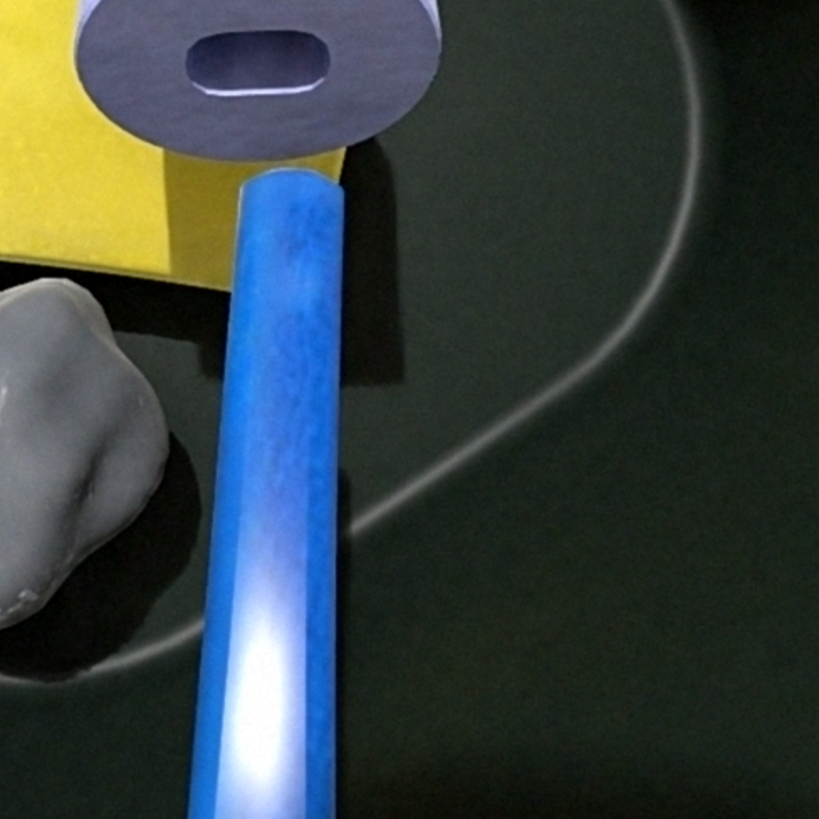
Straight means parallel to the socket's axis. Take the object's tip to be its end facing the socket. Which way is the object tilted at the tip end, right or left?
Right

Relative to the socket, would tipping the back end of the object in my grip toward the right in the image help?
Yes

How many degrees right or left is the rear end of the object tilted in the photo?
4° left.

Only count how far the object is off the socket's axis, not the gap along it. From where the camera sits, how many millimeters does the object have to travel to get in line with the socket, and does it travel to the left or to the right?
2.8 mm, to the left

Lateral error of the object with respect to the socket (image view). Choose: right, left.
Right

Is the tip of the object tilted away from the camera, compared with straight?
No

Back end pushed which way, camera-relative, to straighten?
Toward the camera.
